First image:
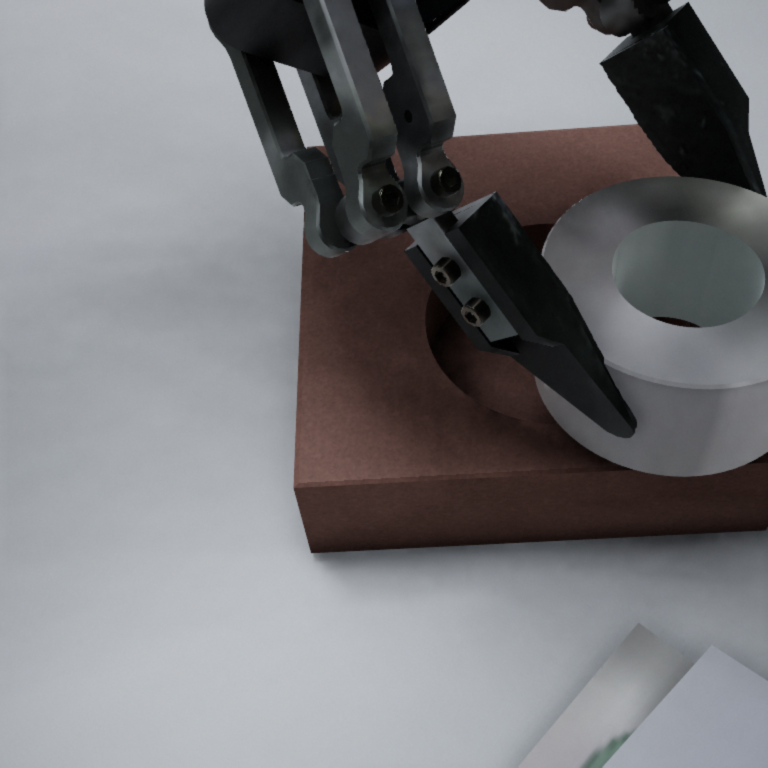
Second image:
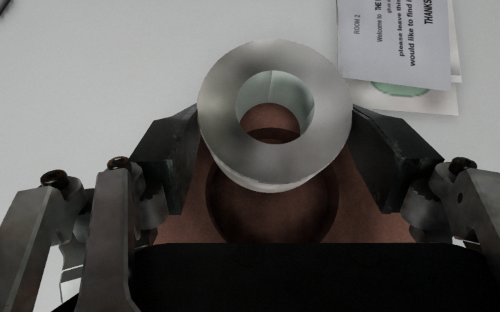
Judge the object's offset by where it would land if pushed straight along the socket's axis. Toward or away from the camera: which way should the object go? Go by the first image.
Away from the camera

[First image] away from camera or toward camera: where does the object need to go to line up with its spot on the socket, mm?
away from camera, 11.7 mm

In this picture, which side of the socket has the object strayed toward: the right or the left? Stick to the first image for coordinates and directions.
It has strayed toward the right.

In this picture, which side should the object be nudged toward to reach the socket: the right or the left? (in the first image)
It should be nudged toward the left.

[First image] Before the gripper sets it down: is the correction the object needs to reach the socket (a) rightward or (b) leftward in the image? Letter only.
b
